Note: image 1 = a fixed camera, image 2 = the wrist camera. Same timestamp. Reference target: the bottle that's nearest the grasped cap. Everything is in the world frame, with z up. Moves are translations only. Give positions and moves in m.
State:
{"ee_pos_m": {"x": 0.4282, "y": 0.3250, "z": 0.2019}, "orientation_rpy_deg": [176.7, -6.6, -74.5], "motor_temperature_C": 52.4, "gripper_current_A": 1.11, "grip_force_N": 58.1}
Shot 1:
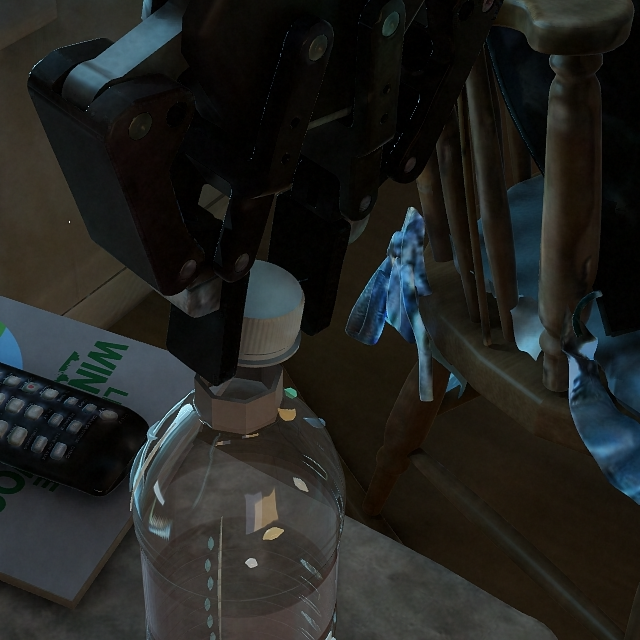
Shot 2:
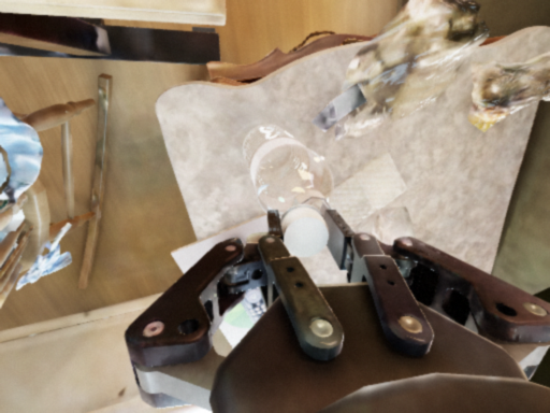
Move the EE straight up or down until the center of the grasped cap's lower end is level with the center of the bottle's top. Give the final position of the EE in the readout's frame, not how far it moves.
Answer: {"x": 0.4282, "y": 0.3250, "z": 0.1968}
